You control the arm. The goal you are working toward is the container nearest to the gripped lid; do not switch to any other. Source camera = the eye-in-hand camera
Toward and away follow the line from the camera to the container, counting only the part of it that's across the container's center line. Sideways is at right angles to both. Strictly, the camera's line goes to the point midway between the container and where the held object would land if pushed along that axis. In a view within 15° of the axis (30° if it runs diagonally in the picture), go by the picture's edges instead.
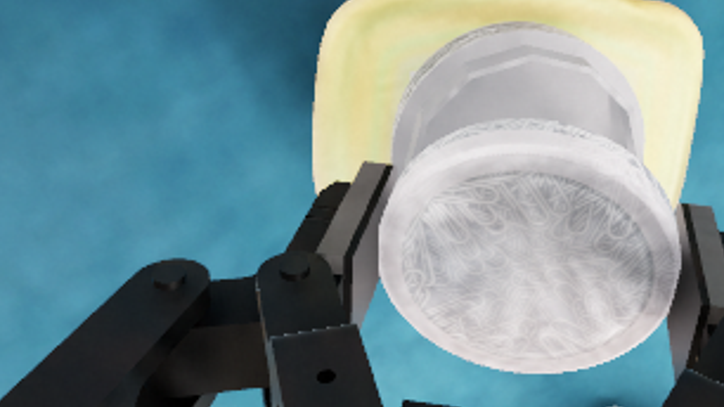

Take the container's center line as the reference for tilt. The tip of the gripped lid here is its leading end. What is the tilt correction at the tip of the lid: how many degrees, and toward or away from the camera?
4° away from the camera

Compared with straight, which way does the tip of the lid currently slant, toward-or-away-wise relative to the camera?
Toward the camera

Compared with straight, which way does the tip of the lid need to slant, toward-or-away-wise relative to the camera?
Away from the camera

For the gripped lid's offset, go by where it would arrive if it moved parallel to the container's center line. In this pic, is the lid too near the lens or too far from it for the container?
Too far

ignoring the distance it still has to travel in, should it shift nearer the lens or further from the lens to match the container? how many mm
nearer the lens, 5.8 mm

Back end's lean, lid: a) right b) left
b

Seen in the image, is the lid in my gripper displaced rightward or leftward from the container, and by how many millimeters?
Leftward, 6.2 mm

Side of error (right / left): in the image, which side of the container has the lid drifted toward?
Left

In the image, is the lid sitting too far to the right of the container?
No
